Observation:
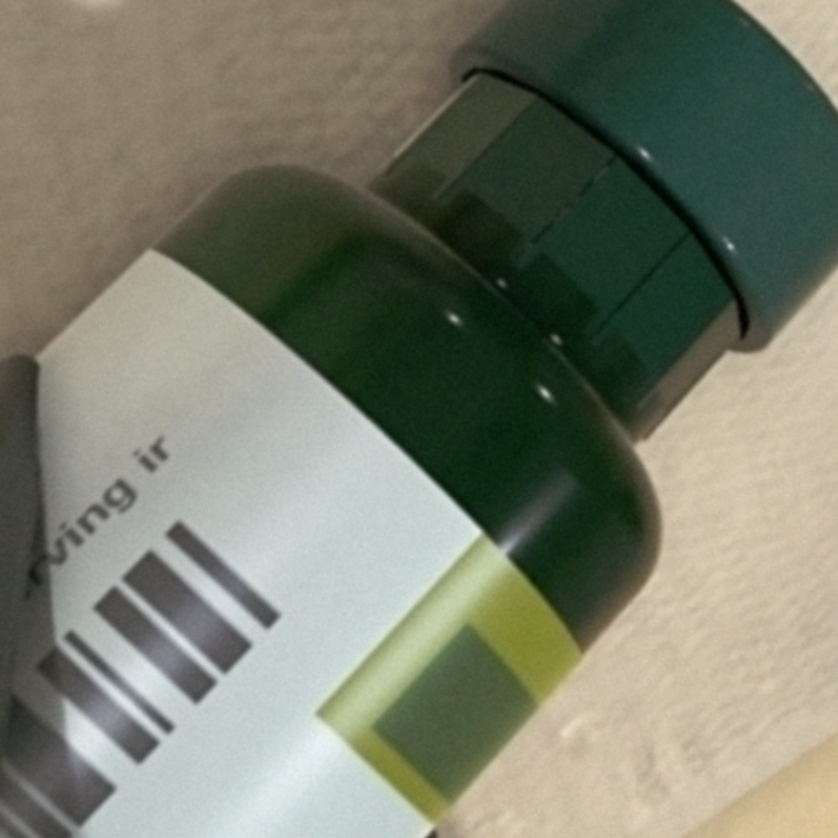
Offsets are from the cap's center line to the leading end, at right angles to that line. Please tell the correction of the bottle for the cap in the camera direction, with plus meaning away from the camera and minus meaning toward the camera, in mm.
+2.3 mm
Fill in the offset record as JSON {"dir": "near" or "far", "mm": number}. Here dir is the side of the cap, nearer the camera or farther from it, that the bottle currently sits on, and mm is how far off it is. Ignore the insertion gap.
{"dir": "near", "mm": 2.3}
